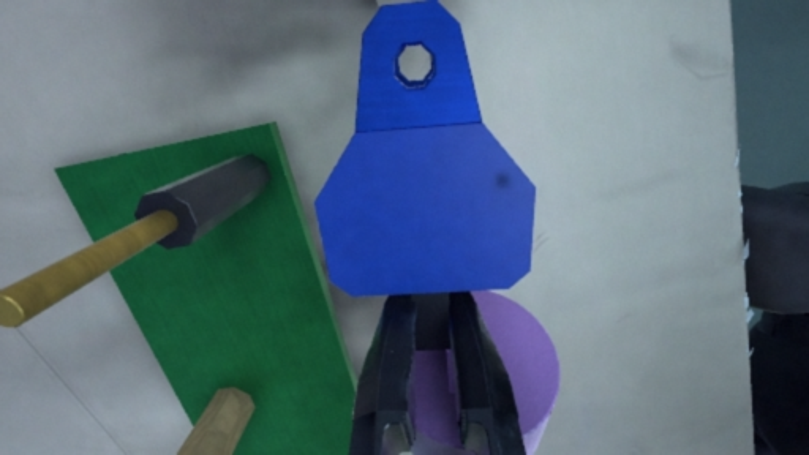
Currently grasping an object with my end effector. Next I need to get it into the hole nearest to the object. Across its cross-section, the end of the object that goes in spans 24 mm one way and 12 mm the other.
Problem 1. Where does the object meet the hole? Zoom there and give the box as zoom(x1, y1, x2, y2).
zoom(300, 30, 670, 400)
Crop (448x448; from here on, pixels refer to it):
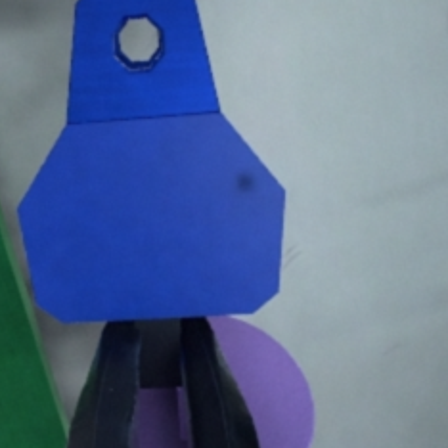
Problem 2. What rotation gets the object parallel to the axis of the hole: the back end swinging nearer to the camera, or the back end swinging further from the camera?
Nearer
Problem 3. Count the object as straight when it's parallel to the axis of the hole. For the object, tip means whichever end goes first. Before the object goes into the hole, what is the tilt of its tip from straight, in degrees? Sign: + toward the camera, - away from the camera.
+16°
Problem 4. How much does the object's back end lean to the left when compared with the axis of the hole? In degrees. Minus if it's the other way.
1
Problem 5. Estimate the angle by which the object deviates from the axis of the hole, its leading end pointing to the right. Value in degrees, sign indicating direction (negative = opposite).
1
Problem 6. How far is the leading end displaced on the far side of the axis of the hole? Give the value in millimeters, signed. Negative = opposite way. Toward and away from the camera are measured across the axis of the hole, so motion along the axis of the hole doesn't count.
6.8
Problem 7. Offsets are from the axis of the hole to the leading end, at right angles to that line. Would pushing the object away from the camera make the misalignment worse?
Yes
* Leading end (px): (160, 359)
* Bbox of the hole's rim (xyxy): [174, 352, 237, 439]
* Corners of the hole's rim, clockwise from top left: (174, 354), (223, 352), (237, 438), (180, 439)
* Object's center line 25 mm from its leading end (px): (155, 288)
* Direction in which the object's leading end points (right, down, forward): [0.09, 0.90, 0.43]
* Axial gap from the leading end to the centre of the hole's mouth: 6.8 mm
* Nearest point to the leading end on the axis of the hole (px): (204, 380)
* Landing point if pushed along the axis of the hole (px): (161, 372)
